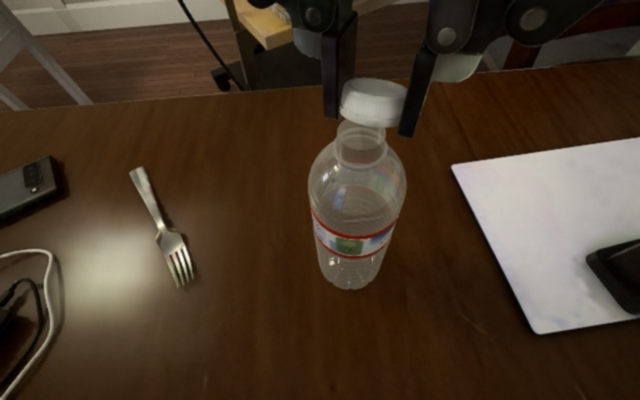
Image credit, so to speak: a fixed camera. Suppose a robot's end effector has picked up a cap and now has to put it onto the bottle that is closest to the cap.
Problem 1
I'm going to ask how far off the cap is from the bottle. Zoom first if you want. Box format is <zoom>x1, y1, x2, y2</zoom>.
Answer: <zoom>270, 40, 430, 200</zoom>
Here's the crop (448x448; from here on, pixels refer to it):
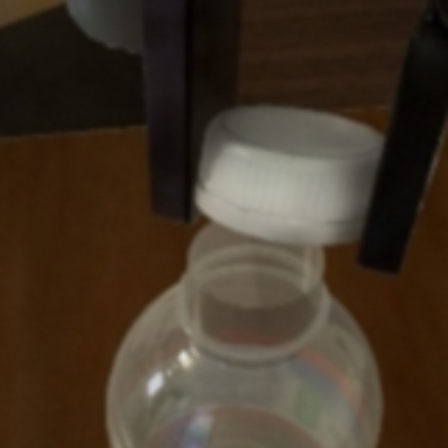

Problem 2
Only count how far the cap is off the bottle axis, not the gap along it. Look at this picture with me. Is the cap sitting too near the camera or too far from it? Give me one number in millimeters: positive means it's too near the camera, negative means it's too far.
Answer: +6.6 mm

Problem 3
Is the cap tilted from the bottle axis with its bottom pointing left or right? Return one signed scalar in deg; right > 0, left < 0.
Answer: -5

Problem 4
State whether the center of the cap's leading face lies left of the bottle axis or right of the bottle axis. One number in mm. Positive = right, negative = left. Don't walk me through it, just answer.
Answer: 3.8

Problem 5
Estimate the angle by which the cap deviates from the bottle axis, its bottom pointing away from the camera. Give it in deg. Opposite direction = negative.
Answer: -21

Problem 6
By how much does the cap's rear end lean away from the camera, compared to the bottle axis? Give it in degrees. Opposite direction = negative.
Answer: 21

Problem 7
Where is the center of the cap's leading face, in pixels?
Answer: (284, 207)

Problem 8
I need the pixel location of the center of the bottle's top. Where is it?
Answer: (255, 257)

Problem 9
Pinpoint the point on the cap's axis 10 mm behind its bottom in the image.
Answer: (297, 142)

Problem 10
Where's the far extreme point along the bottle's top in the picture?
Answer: (261, 210)

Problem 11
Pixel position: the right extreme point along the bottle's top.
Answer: (325, 262)

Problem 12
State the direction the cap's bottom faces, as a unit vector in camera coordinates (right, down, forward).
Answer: [-0.09, 0.78, 0.62]

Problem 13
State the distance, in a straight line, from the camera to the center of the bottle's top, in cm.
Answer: 14.7 cm

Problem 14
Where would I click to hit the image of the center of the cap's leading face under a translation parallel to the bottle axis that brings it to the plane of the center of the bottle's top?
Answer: (274, 285)

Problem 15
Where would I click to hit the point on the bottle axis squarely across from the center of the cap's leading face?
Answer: (263, 178)
